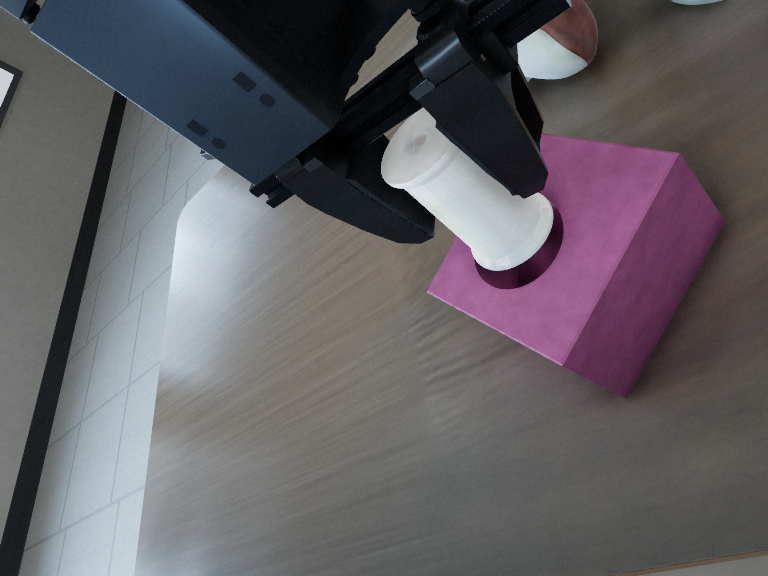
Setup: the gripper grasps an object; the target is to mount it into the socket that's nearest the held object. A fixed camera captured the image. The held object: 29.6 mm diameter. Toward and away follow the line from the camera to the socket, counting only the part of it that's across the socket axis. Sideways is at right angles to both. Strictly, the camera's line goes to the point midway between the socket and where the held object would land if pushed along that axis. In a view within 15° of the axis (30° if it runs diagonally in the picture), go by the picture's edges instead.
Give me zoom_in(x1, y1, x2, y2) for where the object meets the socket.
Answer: zoom_in(330, 90, 590, 350)
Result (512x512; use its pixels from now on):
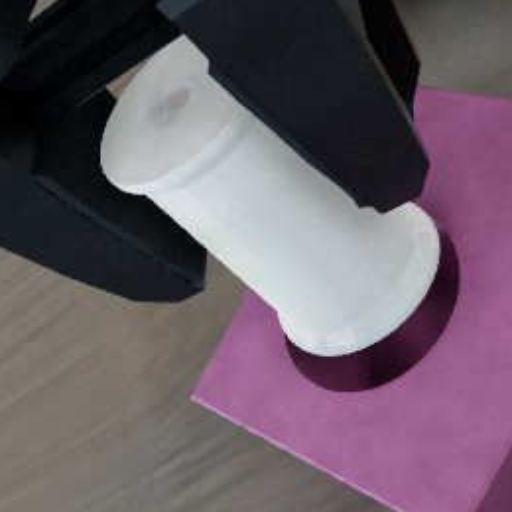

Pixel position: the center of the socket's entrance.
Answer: (366, 299)

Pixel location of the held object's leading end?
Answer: (357, 278)

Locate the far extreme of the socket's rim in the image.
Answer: (309, 256)

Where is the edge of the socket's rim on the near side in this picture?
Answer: (432, 348)

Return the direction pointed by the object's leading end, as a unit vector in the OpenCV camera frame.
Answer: [0.67, 0.47, 0.58]

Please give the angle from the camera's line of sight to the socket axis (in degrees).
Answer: 40°

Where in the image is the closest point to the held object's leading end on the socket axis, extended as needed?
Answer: (358, 293)

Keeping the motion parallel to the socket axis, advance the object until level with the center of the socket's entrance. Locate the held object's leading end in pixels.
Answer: (365, 284)

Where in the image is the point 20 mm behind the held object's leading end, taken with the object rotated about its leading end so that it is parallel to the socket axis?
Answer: (288, 226)

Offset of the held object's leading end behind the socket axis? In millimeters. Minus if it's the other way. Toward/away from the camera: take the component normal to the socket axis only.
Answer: 2.1

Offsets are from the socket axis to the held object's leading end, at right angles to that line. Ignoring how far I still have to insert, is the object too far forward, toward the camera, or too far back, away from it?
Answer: It's too far back.

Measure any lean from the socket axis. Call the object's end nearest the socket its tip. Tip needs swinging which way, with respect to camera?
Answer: Away from the camera.

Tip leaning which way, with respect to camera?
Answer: Toward the camera.

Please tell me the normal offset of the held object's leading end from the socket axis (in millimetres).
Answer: 2.7 mm
